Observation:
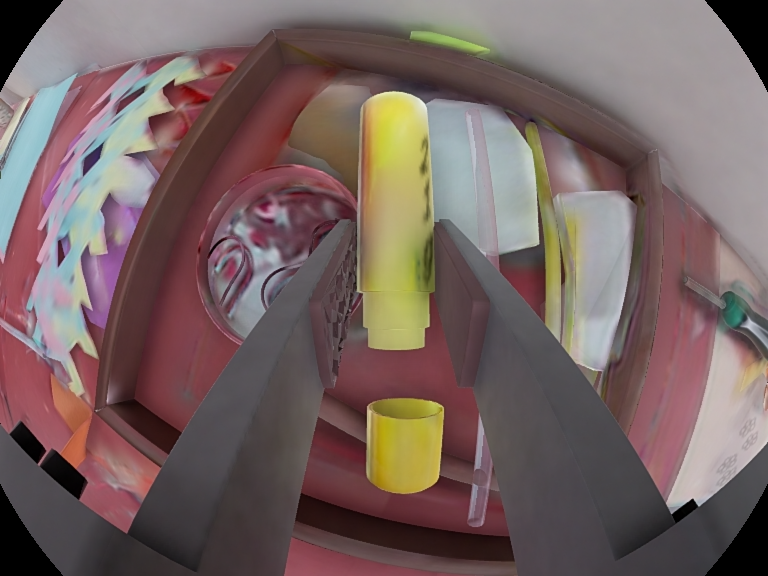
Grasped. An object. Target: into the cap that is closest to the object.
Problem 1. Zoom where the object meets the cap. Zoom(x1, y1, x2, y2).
zoom(150, 210, 510, 570)
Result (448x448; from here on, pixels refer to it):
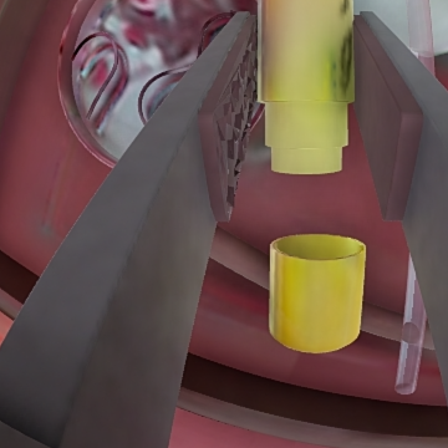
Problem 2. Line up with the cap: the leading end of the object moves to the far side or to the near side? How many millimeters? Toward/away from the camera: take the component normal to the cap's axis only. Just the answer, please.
1 mm to the far side
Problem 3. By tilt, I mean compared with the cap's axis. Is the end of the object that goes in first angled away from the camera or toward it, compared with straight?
away
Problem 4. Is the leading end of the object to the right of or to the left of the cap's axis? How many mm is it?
3 mm left
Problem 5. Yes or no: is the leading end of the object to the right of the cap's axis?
no
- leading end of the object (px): (306, 169)
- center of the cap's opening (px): (318, 246)
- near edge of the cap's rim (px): (318, 259)
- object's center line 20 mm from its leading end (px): (306, 87)
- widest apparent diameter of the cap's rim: 83 px
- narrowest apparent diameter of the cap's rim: 24 px
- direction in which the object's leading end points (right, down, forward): [0.00, 1.00, -0.06]
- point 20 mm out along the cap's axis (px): (320, 168)
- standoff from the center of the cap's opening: 20 mm
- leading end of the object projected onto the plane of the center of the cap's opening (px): (304, 247)
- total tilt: 3°
